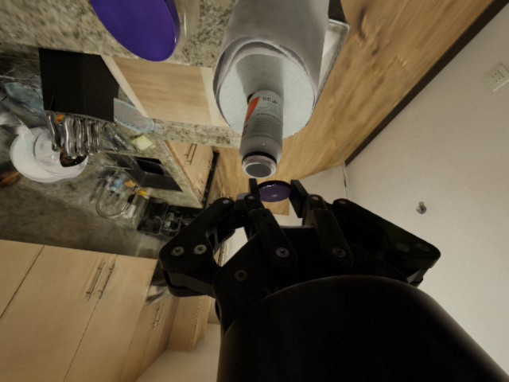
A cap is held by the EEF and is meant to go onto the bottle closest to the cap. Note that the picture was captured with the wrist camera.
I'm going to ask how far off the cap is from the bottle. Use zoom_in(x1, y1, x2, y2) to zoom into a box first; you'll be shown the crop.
zoom_in(230, 130, 330, 230)
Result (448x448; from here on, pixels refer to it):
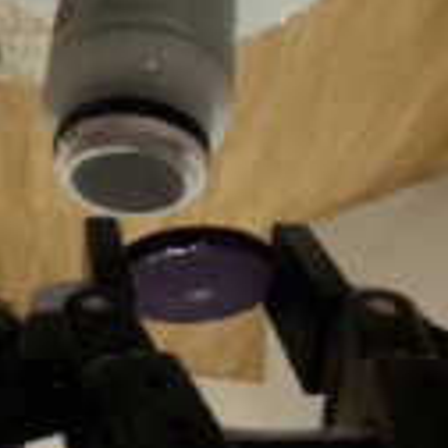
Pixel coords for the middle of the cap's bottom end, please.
(192, 269)
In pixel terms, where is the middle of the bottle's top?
(128, 185)
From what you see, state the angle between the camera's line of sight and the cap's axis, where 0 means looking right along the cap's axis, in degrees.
61 degrees
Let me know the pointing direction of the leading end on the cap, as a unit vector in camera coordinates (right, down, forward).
[-0.02, -0.88, 0.48]
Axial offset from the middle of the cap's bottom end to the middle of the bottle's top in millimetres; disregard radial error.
22.3 mm
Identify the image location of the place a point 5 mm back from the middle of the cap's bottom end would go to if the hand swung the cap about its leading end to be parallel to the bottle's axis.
(190, 289)
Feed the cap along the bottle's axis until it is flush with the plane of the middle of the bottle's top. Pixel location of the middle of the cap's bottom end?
(197, 186)
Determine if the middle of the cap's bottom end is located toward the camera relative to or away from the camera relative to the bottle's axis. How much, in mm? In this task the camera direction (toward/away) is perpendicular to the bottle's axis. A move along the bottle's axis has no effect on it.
Toward, 2.1 mm
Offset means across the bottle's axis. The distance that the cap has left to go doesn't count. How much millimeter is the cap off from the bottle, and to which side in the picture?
16.7 mm to the right
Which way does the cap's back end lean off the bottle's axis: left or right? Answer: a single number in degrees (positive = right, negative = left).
7
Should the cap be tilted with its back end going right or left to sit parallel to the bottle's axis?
Left
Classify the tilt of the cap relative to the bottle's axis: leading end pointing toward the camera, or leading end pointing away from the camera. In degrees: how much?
Away, 3 degrees
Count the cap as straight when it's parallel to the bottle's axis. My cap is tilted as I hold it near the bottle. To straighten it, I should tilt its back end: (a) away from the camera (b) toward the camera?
a
